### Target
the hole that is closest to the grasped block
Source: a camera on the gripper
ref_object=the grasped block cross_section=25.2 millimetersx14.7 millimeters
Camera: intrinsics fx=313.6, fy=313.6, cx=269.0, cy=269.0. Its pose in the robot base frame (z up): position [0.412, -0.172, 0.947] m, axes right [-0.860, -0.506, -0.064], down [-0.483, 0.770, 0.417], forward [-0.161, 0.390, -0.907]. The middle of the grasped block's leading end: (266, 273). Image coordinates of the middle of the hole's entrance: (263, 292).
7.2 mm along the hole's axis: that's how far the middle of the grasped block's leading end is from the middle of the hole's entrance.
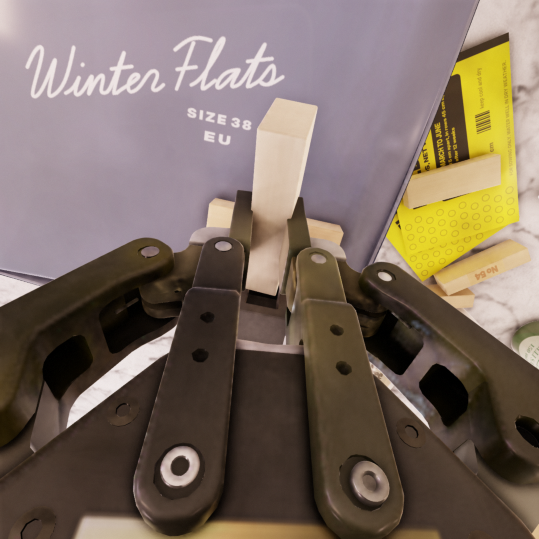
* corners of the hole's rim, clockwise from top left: (251, 277), (280, 283), (278, 309), (244, 302)
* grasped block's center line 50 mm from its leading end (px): (279, 185)
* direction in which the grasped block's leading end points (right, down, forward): [-0.10, 0.66, 0.75]
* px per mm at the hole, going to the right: 2.1
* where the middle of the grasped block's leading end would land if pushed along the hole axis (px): (263, 285)
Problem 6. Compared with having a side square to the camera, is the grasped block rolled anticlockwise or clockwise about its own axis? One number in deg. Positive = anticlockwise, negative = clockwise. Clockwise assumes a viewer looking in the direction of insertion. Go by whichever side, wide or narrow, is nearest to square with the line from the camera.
-7.3
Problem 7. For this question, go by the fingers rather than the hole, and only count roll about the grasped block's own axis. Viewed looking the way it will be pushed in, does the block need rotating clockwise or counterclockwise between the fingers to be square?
counterclockwise
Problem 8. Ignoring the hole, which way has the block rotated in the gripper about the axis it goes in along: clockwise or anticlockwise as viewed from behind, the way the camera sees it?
clockwise
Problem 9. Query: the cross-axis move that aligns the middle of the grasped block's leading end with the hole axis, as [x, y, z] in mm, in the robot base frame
[-0.5, -0.2, 6.2]
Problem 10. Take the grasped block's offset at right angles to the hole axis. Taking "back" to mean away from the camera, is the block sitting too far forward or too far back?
too far back
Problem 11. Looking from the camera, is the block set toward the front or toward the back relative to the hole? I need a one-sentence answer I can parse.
It is set toward the back.
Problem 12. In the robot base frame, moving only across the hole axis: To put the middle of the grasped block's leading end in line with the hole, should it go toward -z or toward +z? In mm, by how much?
+z, 6.2 mm
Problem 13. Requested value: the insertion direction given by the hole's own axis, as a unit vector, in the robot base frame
[-0.33, 0.94, 0.00]
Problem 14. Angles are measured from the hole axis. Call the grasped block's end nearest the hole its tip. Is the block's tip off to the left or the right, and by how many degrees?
The right, 2.2°
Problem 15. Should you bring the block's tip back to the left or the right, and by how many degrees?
The left, 2.2°
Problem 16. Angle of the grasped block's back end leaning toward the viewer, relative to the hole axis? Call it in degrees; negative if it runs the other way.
23.4
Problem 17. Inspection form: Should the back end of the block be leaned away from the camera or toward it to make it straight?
The back end should be leaned 23.4° away from the camera.
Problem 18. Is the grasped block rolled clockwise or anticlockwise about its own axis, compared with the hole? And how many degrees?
clockwise, 5.6°
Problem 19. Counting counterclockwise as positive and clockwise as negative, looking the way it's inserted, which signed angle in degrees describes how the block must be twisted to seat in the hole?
5.6°
